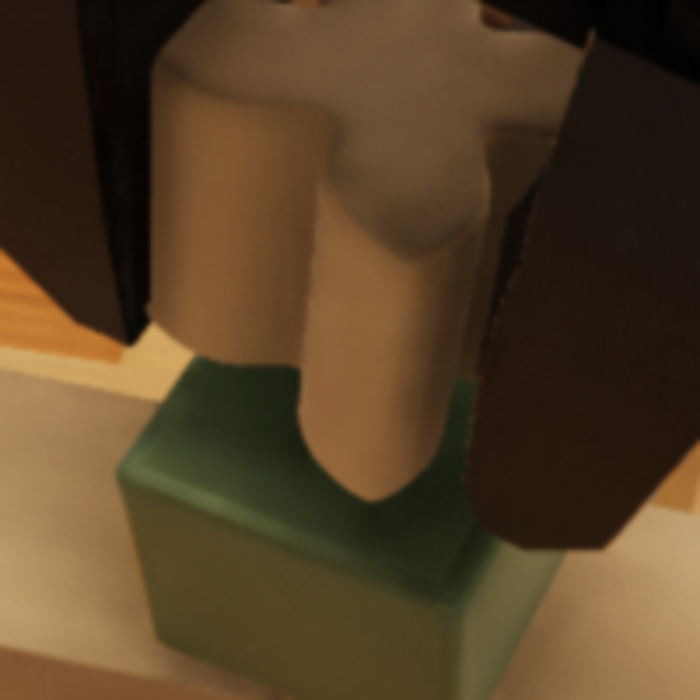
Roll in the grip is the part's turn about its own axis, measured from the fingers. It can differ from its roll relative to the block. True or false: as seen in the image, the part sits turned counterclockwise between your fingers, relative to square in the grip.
False
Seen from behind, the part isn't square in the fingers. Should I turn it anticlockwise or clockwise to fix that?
anticlockwise
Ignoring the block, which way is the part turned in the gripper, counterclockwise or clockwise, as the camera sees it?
It's turned clockwise in the gripper.
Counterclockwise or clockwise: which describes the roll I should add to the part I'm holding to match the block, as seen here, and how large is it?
Counterclockwise, 19°.
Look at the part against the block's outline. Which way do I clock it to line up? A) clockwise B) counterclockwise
B
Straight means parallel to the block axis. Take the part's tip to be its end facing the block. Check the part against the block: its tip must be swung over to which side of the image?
Right
